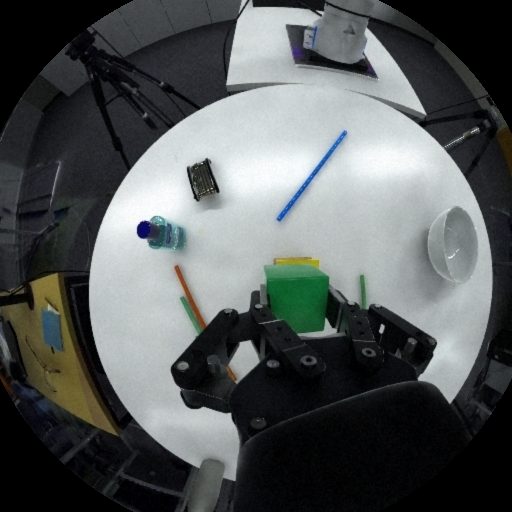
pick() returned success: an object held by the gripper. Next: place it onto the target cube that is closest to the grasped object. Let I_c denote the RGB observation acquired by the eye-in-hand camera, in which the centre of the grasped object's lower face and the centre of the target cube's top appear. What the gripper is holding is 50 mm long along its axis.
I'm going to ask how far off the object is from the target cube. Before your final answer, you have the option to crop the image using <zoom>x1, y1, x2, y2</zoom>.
<zoom>230, 240, 350, 360</zoom>
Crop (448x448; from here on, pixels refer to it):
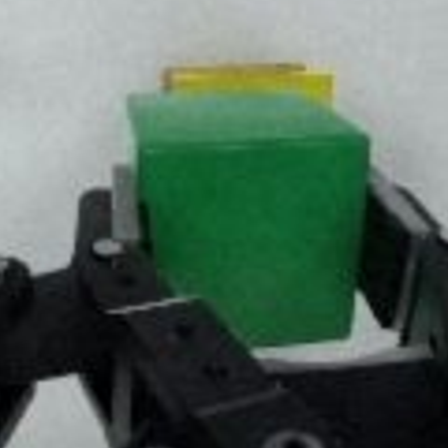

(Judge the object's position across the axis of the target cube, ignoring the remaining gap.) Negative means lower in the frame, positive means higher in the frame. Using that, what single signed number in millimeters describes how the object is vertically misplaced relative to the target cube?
-3 mm

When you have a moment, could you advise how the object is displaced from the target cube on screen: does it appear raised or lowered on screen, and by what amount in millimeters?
Lowered, 3 mm

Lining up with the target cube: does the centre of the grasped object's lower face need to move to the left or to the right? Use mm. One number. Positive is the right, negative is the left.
+17

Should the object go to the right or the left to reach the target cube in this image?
The right

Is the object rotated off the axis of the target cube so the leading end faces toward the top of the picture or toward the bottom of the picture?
up

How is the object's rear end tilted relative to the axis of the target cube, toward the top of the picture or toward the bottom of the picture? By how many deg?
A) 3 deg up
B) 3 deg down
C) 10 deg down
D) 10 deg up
C

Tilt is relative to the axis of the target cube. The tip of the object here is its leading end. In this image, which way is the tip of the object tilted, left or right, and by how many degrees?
Left, 5 degrees
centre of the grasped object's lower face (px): (214, 177)
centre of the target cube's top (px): (258, 154)
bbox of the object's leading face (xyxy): [124, 87, 304, 262]
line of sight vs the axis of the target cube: 11 deg
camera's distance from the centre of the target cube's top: 23.0 cm
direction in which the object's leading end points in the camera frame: [-0.02, -0.16, 0.99]
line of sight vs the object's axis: 21 deg

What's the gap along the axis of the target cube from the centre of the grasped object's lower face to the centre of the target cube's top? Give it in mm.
Can't tell exactly from nearly end-on: roughly 21 to 45 mm. A side view would help.
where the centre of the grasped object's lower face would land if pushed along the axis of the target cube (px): (204, 164)
